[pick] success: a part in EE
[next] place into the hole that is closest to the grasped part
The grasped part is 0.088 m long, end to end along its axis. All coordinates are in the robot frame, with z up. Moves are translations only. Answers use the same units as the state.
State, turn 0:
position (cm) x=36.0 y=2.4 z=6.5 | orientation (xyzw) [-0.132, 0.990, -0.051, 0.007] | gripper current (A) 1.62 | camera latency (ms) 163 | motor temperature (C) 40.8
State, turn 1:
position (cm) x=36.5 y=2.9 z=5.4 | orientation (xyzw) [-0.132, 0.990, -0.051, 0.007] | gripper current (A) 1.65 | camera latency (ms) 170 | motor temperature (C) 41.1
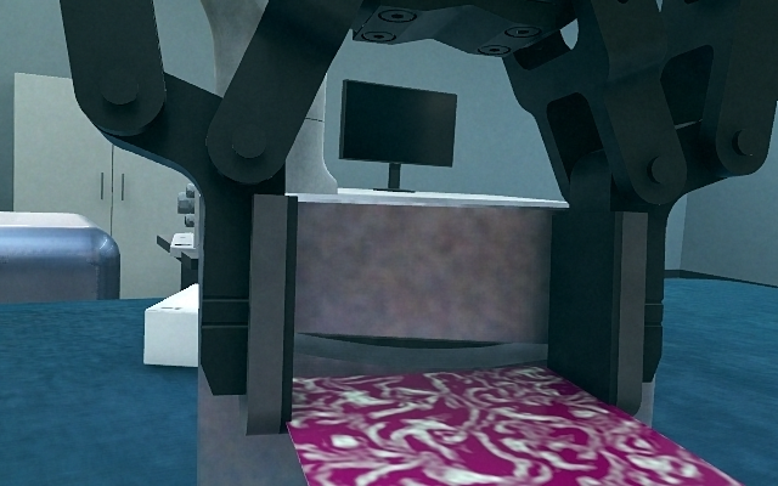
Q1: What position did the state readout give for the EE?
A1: x=36.5 y=2.9 z=5.4

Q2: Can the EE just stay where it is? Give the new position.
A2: x=36.5 y=2.9 z=5.4

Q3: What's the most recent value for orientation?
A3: [-0.132, 0.990, -0.051, 0.007]

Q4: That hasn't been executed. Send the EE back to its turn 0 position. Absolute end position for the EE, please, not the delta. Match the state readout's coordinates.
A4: x=36.0 y=2.4 z=6.5
